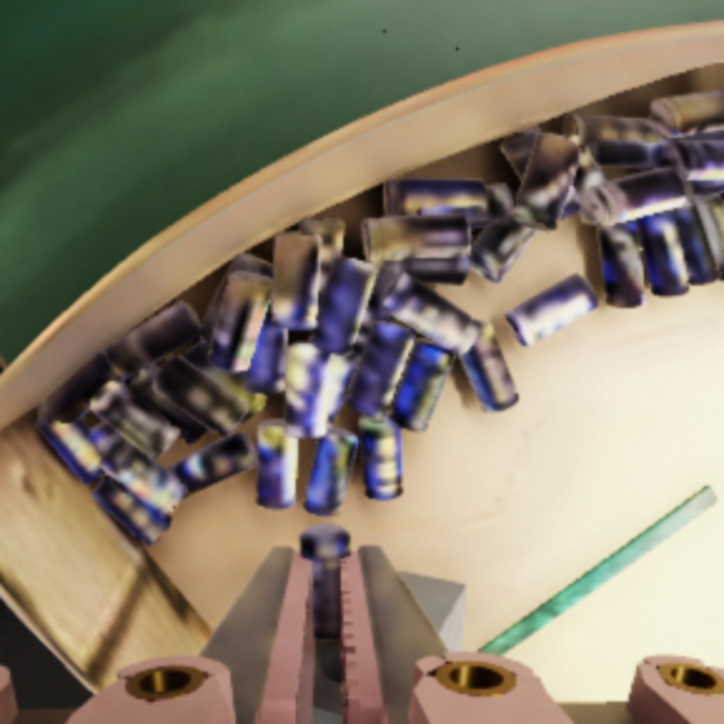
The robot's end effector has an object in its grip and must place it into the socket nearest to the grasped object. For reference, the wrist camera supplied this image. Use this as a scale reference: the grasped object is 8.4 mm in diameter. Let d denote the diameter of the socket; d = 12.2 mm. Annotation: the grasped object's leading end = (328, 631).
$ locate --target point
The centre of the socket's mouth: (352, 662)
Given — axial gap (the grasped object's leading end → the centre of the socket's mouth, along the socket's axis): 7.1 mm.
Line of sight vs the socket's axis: 52 degrees
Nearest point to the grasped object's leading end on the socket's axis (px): (351, 630)
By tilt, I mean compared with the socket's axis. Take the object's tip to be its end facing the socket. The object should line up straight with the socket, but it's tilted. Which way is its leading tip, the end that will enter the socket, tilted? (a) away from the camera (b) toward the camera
b
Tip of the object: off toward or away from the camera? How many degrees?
Toward, 9°
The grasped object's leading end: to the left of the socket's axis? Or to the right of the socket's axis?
Left
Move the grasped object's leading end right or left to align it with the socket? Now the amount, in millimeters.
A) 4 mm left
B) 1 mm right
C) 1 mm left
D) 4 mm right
D
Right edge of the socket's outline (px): (386, 661)
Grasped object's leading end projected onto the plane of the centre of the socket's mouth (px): (330, 663)
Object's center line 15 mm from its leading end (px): (325, 549)
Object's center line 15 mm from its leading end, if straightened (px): (323, 555)
